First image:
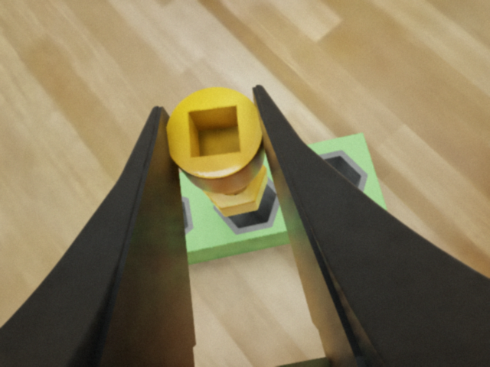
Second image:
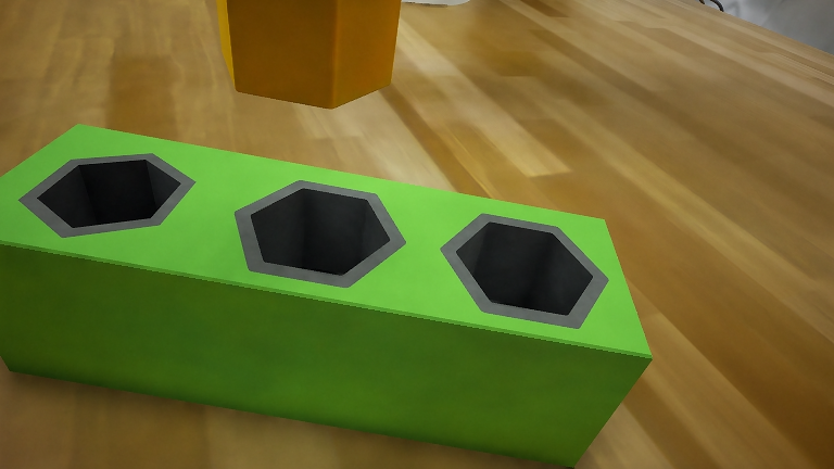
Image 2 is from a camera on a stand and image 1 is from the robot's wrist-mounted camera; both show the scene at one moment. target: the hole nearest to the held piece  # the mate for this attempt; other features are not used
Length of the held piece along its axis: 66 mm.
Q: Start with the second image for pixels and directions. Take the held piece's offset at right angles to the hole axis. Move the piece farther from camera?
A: Yes

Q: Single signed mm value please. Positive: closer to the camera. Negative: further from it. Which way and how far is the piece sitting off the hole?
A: 1.6

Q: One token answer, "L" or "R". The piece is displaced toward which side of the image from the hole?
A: L

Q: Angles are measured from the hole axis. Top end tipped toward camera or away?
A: toward

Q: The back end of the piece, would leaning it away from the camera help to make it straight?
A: Yes

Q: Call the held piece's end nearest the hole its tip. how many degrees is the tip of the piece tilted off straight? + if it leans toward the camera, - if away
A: -2°
